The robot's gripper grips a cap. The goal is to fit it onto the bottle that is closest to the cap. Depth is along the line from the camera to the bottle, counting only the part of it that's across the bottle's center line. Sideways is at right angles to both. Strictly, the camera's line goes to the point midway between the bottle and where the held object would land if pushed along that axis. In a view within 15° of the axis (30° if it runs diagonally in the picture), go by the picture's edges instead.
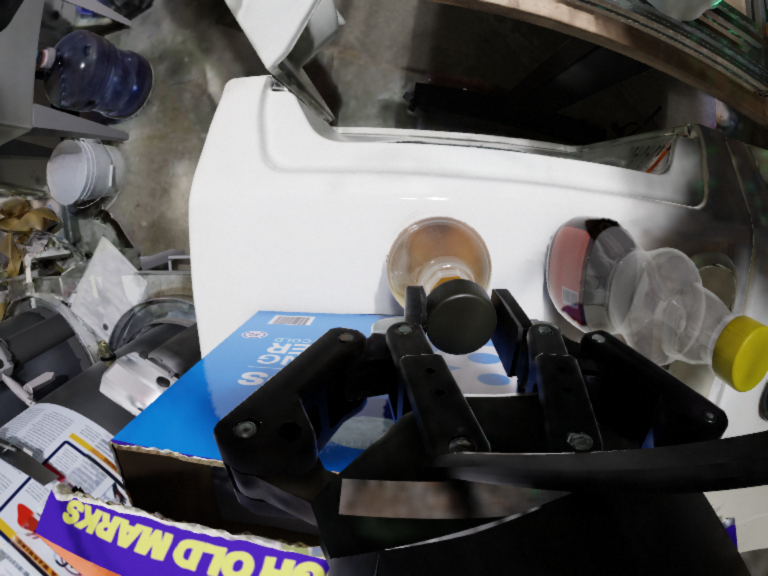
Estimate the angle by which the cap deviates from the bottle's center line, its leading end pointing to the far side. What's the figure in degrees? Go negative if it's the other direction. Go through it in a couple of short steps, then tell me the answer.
If it were straight, the cap would be seen about 19° from end-on
It's seen about 30° from end-on
Its rear end leans 30 - 19 = 11° to the far side, so its leading end points to the near side
Answer: -11
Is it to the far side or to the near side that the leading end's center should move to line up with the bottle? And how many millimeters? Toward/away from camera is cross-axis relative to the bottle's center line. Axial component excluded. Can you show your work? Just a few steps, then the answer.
Leading end at (457, 310), bottle at (451, 297)
Gap along the axis ≈ 19.8 mm
Pushed straight on, it lands at (452, 298)
Its miss has a component of 0.7 px to the far side
Scale that way ≈ 2.02 px/mm
Offset = 0.7 / 2.02 = 0.3 mm
Answer: 0.3 mm to the near side
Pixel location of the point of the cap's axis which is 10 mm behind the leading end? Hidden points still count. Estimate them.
(460, 322)
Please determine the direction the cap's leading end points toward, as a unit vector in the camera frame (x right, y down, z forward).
[0.01, -0.42, 0.91]
